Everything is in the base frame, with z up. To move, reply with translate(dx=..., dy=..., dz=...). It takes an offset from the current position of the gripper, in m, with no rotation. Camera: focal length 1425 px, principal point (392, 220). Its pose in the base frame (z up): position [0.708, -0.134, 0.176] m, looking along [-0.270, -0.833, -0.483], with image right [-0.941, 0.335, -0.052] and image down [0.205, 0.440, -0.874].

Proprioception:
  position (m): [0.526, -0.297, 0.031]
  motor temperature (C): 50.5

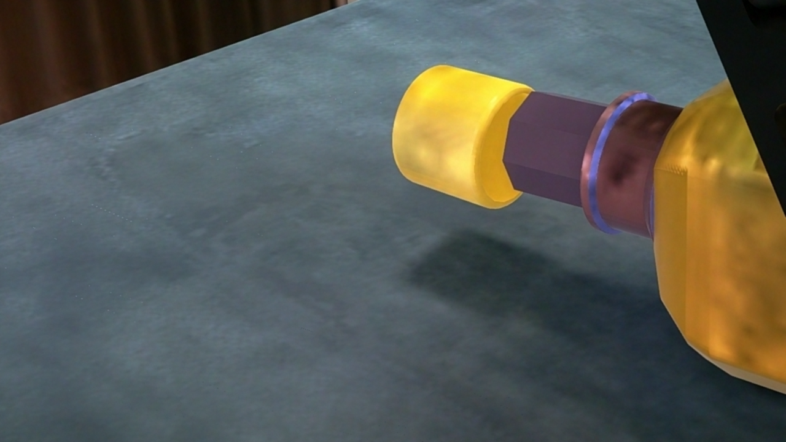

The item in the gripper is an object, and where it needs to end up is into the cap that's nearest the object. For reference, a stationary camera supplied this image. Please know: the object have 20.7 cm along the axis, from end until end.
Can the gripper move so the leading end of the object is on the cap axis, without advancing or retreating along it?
translate(dx=0.002, dy=0.001, dz=-0.002)
